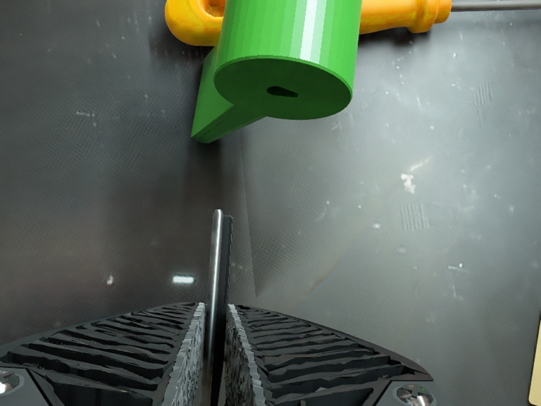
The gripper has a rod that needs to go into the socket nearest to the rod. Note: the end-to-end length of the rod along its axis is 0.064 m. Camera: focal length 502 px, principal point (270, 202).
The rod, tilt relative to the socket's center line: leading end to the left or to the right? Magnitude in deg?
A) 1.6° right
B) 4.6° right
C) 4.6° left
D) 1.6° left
C

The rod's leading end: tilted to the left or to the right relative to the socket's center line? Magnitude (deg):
Left, 4.6°

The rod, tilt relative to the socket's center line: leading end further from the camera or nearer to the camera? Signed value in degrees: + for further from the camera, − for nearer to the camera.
0.4

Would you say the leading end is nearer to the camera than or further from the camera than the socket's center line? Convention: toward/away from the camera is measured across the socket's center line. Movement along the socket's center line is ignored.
Further

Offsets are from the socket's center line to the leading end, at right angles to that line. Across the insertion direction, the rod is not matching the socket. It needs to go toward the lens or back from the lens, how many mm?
Toward the lens, 2.3 mm.

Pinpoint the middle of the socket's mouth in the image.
(281, 93)

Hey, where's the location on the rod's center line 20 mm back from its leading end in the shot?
(217, 293)

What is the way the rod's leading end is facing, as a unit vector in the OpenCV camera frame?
[0.05, -0.98, 0.21]

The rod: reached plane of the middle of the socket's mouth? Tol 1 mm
No

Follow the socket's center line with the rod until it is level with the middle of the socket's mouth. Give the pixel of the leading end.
(242, 90)

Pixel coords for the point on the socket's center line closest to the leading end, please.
(265, 214)

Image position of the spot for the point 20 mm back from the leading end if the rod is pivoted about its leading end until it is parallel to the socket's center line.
(210, 292)
